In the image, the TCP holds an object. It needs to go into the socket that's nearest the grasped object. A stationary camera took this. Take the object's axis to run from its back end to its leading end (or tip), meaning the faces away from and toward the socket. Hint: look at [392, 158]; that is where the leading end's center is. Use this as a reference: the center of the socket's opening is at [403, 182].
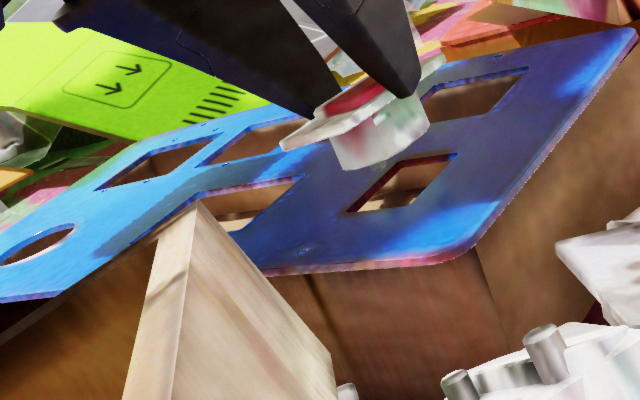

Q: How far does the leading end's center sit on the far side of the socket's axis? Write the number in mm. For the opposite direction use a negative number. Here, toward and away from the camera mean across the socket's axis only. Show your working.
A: Leading end at [392, 158], socket at [403, 182]
Gap along the axis ≈ 5.6 mm
Pushed straight in, it lands at [398, 176]
Its miss has a component of 6.9 px farther from the camera
Scale that way ≈ 1.13 px/mm
Offset = 6.9 / 1.13 = 6.1 mm
Final answer: 6.1

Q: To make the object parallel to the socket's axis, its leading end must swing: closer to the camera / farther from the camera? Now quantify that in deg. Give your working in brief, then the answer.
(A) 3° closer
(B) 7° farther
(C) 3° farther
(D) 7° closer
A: If it were straight, the object would be seen about 73° from end-on
It's seen about 80° from end-on
Its back end leans 80 - 73 = 7° farther from the camera, so its leading end points closer to the camera
Final answer: B

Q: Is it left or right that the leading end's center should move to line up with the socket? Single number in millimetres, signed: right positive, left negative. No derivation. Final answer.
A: 0.8

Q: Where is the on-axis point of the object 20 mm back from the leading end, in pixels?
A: [362, 91]

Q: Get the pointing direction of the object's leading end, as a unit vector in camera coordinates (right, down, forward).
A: [0.41, 0.89, 0.19]

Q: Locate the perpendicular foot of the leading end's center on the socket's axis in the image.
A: [397, 163]

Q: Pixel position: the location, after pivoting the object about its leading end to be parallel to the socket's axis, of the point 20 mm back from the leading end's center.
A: [367, 91]
